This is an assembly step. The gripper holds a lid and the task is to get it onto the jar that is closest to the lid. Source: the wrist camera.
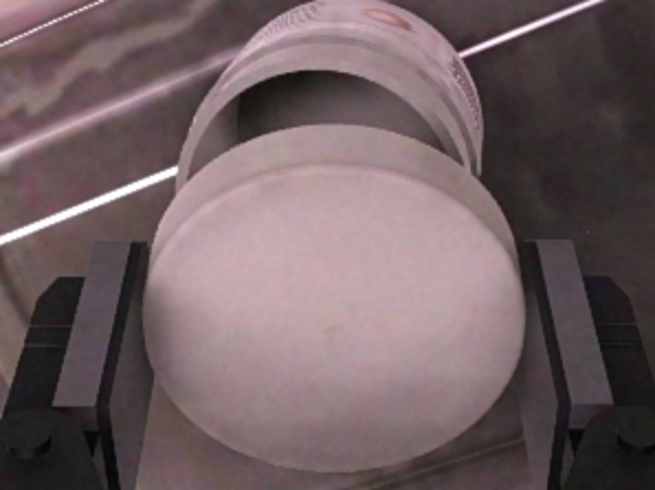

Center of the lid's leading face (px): (334, 285)
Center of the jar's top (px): (321, 205)
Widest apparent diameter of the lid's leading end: 369 px
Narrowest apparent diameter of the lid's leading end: 299 px
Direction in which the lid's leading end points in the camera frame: [-0.01, -0.60, 0.80]
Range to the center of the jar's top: 20.7 cm
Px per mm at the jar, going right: 6.5
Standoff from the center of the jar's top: 17.0 mm
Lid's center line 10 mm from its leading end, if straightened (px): (326, 313)
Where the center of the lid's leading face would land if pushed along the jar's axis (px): (347, 244)

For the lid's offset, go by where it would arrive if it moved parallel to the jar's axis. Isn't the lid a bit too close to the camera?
No

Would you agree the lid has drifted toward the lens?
No

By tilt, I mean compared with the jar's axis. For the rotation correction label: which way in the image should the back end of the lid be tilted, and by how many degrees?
Left, 10°

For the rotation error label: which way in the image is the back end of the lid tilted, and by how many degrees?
Right, 10°

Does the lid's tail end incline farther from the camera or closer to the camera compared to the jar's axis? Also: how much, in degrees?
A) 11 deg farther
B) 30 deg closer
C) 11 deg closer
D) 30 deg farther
A

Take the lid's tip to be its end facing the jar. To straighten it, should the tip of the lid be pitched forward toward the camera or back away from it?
The tip should be pitched back away from the camera.
